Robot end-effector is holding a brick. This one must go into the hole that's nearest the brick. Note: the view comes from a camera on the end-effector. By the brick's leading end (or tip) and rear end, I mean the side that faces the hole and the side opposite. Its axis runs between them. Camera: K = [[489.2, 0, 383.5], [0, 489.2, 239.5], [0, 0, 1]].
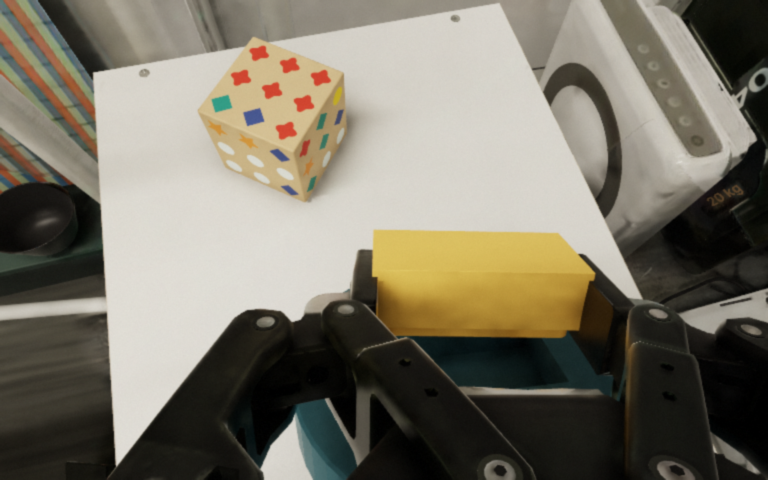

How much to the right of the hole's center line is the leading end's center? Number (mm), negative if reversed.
0.0
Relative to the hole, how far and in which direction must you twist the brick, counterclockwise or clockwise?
Twist it 8.2° counterclockwise.
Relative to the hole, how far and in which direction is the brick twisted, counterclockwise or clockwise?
It's twisted 8.2° clockwise.
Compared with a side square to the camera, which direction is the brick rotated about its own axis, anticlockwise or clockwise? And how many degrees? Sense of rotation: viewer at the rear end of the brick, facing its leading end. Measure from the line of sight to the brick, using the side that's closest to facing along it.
anticlockwise, 12.7°
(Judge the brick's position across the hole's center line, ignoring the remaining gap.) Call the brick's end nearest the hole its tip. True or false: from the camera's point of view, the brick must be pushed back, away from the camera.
True
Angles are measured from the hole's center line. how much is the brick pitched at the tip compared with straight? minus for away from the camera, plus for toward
+8.3°
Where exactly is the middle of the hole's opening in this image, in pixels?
(463, 358)
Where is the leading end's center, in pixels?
(467, 315)
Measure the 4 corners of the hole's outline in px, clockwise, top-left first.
(368, 337), (530, 320), (569, 381), (380, 405)
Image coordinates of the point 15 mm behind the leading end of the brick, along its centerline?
(471, 274)
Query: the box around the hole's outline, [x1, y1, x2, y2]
[368, 320, 569, 405]
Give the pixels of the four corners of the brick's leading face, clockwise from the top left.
(379, 294), (542, 296), (569, 338), (380, 336)
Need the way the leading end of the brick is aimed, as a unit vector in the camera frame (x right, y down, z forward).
[-0.02, 0.92, 0.38]
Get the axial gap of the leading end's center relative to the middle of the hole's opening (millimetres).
21.9 mm
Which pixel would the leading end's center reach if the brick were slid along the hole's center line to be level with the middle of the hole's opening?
(462, 363)
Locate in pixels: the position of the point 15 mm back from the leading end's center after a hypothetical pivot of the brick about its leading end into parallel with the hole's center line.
(471, 278)
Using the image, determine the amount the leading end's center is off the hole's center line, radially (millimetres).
2.5 mm
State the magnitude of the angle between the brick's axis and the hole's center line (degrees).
8.3°
